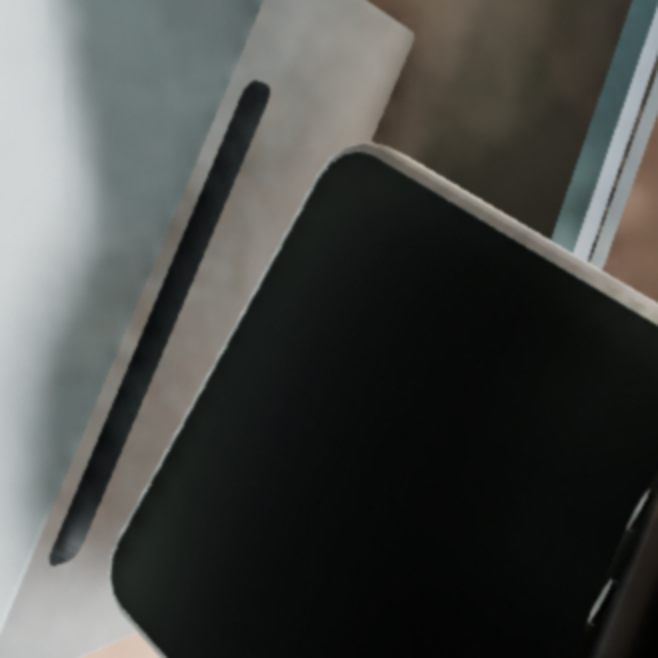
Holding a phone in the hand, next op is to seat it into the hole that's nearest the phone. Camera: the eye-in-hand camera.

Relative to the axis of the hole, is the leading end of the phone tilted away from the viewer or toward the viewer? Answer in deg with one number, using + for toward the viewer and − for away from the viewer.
-22
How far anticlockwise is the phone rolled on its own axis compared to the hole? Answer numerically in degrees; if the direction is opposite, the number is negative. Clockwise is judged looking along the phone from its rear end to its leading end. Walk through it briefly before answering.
Across its leading end, its midline runs from [118, 564] to [346, 151]
Matched to the hole, that would run from [123, 565] to [341, 149]
So it's rolled about 2° clockwise
Final answer: -2
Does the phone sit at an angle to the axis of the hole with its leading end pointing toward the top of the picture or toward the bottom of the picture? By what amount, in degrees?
Up, 10 degrees
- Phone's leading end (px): [230, 361]
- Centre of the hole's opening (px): [160, 325]
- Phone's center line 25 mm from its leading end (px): [343, 454]
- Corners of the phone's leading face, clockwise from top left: [328, 142], [363, 160], [138, 567], [97, 561]
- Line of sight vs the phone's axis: 49 degrees
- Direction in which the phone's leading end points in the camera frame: [-0.60, -0.40, 0.69]
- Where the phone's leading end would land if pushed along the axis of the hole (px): [160, 326]
